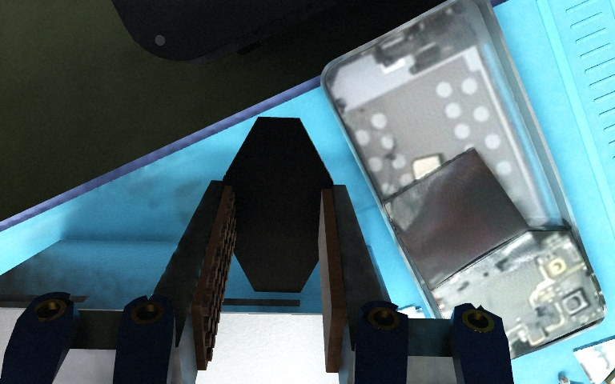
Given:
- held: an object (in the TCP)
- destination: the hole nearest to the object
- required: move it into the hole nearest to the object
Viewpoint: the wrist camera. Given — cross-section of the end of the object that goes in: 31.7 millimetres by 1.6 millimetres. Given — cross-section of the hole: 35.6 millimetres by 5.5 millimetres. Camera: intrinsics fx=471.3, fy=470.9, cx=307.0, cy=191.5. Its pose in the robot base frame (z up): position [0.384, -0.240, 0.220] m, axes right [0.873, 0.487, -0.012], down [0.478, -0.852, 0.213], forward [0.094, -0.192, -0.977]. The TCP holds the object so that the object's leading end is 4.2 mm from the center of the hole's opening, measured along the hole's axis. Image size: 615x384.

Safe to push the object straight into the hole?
No. Tilt the object's rear end 16° away from the camera, pivoting on its leading end. Move the object 0.0098 m left. Then slide it straight in.
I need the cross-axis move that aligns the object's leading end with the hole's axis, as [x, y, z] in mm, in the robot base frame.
[-8.6, -4.7, 0.8]
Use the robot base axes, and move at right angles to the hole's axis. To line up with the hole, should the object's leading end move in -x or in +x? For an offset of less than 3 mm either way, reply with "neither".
-x
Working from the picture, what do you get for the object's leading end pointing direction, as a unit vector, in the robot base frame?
[0.43, -0.86, -0.28]
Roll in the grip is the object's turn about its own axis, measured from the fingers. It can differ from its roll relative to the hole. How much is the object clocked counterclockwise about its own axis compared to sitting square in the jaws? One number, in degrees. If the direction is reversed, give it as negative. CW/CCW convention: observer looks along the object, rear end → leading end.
-1
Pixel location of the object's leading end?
x=277, y=290
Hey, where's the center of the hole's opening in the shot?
x=249, y=302
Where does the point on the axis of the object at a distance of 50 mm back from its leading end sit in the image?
x=278, y=162
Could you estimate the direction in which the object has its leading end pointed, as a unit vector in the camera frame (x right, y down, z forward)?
[-0.04, 0.88, 0.48]
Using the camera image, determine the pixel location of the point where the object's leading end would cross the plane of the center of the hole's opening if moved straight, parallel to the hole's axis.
x=277, y=301
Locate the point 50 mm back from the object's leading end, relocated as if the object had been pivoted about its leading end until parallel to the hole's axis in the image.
x=277, y=149
